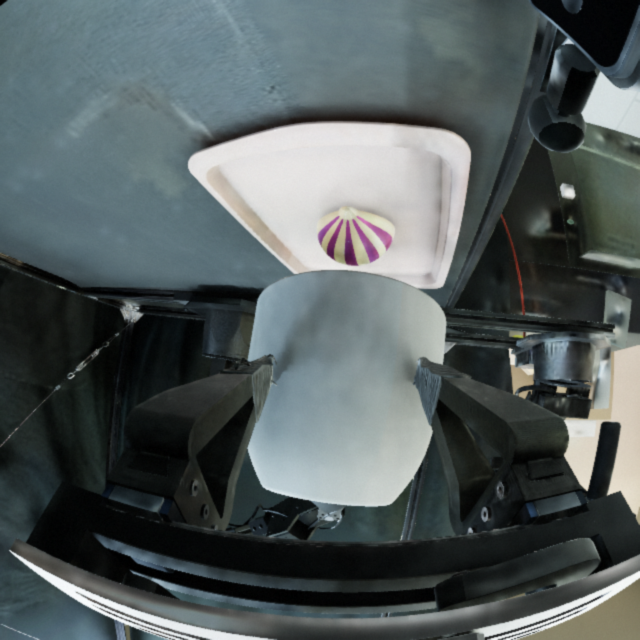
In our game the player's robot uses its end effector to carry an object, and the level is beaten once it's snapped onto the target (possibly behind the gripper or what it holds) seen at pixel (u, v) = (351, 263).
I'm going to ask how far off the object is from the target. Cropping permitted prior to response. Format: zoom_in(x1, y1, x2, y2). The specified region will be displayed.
zoom_in(160, 180, 490, 510)
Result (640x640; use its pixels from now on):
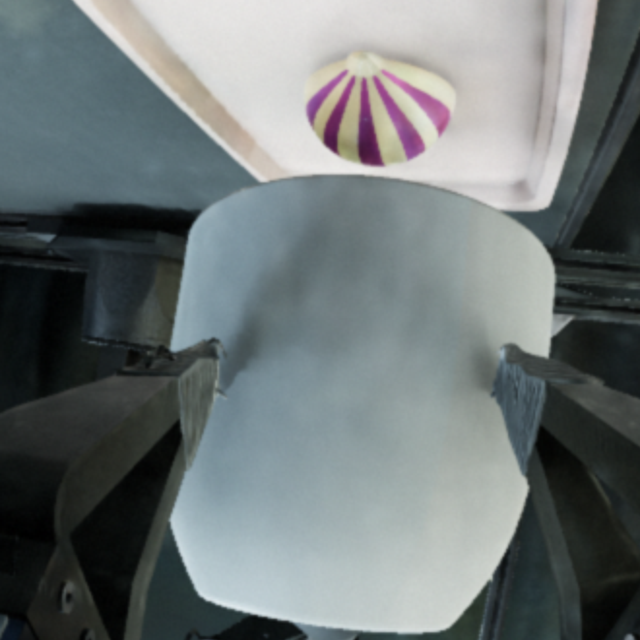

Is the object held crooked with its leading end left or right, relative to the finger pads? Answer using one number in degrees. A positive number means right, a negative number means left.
6

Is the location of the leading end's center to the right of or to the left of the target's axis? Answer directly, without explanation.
Right

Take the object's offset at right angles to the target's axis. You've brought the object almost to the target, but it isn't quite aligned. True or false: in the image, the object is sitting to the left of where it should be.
False

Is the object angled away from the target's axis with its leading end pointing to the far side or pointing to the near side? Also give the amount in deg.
Far side, 15°

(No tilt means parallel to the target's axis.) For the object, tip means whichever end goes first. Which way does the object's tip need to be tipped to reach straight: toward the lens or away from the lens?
Toward the lens, by 15°.

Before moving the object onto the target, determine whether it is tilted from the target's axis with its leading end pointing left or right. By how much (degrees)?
0°

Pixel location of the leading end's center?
(369, 275)

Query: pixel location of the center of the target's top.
(371, 161)

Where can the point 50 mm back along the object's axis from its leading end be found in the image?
(352, 418)

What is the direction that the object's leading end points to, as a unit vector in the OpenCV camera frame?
[0.14, -0.89, 0.43]

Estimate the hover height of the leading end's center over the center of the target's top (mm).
41.4 mm

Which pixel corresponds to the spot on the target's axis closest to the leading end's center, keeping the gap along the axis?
(358, 274)

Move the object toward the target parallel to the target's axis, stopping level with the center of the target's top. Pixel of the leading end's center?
(382, 162)
